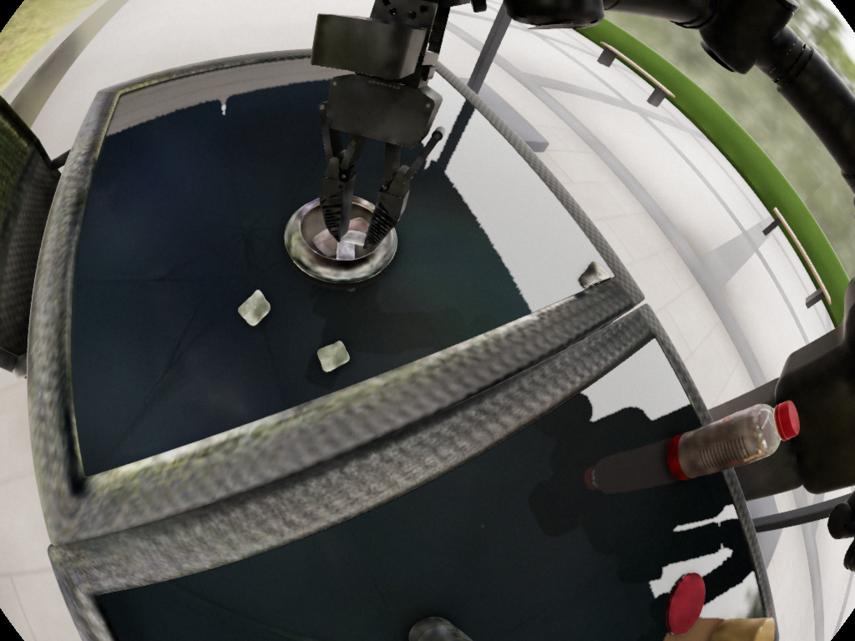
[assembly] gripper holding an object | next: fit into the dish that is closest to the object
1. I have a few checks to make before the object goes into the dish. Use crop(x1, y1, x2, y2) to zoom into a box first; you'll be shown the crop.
crop(260, 160, 460, 360)
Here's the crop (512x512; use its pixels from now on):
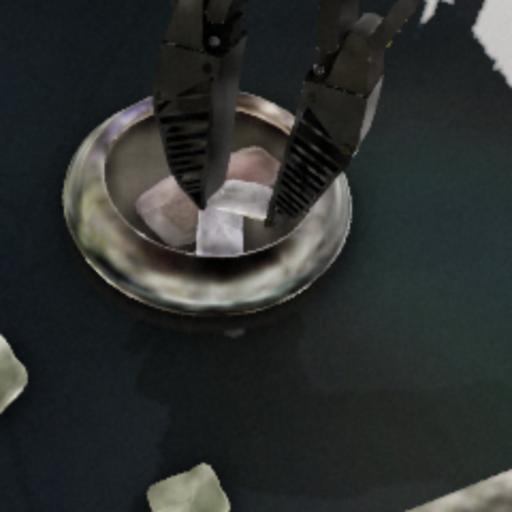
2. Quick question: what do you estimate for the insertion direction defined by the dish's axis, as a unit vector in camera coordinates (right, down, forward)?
[-0.28, 0.47, 0.84]
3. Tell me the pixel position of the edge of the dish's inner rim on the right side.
[320, 184]
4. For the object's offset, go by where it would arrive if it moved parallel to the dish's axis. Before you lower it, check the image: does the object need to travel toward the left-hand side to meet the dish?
Yes
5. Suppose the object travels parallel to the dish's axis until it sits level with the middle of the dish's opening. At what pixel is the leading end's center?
[242, 220]
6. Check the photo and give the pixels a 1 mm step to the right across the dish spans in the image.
2.4
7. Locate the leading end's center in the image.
[245, 201]
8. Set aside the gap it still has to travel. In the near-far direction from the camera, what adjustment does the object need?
Move it farther from the camera.
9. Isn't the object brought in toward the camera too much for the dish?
Yes
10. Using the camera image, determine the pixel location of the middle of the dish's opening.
[211, 168]
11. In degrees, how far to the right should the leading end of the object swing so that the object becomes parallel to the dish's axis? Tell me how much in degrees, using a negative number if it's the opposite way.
3
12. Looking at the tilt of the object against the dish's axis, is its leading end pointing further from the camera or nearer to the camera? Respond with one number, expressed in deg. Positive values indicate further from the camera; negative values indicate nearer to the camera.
-26
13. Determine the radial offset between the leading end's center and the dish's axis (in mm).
29.3
